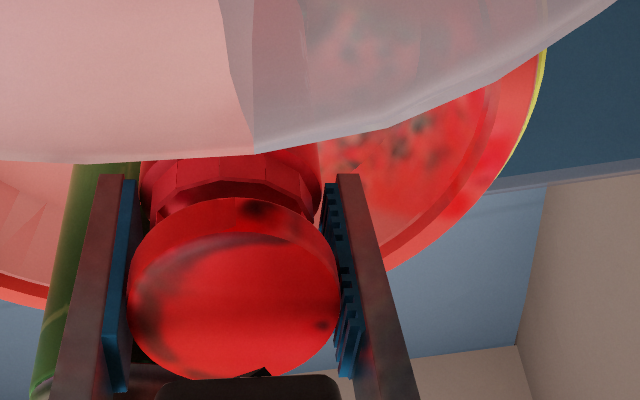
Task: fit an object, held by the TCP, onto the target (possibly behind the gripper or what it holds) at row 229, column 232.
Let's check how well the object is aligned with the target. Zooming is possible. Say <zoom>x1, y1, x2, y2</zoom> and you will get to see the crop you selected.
<zoom>100, 40, 460, 400</zoom>
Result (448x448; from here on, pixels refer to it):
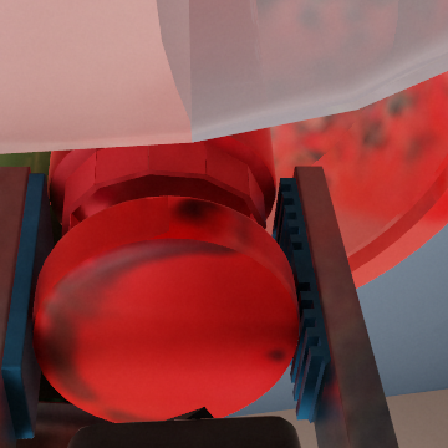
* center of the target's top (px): [164, 235]
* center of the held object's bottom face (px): [167, 297]
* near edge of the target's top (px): [164, 169]
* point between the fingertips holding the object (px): [165, 208]
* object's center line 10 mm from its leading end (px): [168, 335]
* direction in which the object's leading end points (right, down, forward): [-0.12, -0.58, 0.81]
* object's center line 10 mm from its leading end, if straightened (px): [168, 344]
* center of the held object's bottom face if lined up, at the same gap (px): [164, 307]
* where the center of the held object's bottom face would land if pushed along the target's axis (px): [167, 224]
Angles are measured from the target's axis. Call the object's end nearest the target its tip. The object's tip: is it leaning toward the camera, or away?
away
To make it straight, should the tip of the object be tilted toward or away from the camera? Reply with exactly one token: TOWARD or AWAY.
TOWARD
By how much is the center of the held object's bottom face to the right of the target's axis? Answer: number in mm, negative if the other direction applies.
1
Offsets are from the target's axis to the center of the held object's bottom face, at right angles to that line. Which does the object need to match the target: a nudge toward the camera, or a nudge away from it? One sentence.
It needs a nudge away from the camera.
